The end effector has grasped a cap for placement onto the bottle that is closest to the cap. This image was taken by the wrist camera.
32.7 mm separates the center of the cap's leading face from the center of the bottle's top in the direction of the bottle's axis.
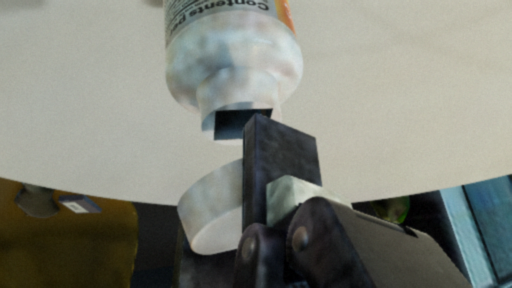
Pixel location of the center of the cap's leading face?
[237, 188]
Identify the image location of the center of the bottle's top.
[242, 125]
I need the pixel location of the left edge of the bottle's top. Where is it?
[201, 130]
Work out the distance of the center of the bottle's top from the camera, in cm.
16.9 cm
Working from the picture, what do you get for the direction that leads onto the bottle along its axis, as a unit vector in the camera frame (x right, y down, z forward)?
[-0.13, -0.86, 0.49]
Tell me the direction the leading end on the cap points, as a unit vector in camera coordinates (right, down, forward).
[-0.40, -0.81, 0.44]
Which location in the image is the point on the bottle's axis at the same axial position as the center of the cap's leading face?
[253, 205]
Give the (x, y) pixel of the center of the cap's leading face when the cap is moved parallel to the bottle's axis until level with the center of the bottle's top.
[227, 102]
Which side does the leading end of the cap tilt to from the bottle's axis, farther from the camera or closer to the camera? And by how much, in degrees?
1.4 deg closer
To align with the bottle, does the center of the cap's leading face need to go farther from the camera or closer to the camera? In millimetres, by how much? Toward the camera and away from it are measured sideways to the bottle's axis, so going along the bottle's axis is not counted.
16.0 mm farther
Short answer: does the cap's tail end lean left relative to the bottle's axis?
no
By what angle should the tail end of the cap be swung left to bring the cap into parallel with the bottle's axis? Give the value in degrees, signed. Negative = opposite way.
15.9
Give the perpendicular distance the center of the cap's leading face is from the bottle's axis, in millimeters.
16.5
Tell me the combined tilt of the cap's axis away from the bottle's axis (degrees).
15.9
